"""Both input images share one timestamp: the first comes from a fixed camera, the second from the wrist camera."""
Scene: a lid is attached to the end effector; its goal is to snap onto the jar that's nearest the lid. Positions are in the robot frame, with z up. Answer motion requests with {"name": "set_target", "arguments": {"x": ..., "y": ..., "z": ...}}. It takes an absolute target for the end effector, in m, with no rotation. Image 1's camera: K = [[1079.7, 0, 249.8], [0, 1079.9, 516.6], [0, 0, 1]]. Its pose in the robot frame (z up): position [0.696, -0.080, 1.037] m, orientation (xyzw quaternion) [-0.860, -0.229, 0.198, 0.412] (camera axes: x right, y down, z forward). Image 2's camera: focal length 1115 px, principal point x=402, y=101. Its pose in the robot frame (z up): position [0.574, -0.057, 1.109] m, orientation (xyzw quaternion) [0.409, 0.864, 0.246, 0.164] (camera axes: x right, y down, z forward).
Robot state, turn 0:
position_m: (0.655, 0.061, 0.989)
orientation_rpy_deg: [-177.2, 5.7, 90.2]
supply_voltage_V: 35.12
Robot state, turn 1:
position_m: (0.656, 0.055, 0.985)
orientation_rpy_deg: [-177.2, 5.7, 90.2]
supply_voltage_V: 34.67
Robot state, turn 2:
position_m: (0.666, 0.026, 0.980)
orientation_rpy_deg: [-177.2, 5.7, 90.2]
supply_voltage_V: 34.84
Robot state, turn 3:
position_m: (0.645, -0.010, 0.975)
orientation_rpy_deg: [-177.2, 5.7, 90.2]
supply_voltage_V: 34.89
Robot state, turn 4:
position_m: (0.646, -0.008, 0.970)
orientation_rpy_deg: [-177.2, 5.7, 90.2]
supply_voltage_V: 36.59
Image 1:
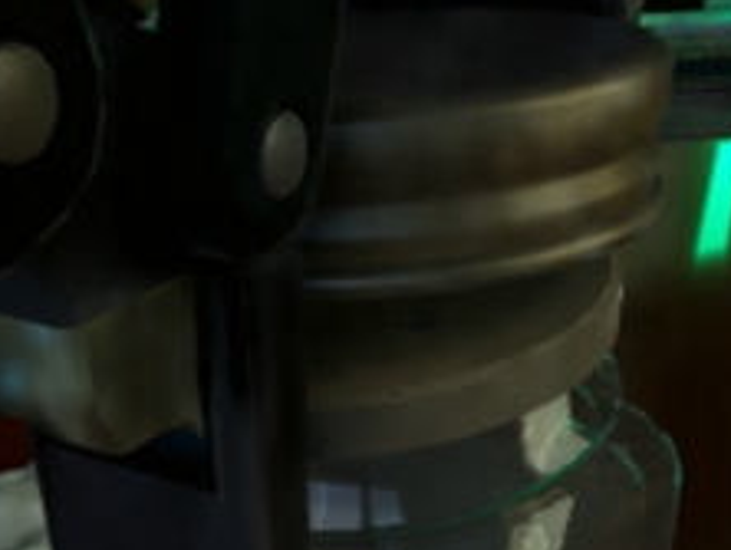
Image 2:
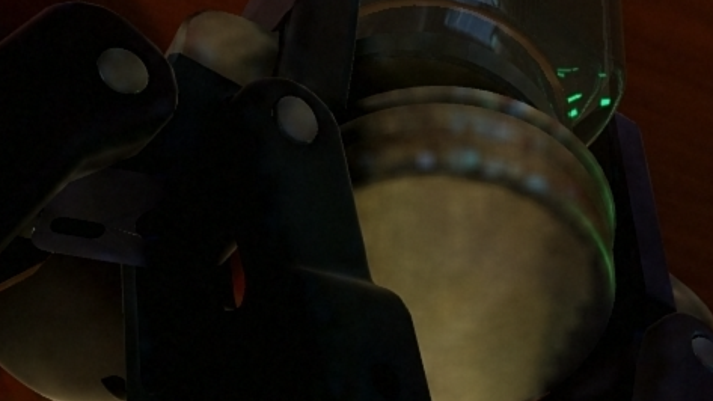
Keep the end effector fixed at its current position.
{"name": "set_target", "arguments": {"x": 0.646, "y": -0.008, "z": 0.970}}
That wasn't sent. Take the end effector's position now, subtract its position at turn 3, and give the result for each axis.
(0.001, 0.002, -0.005)
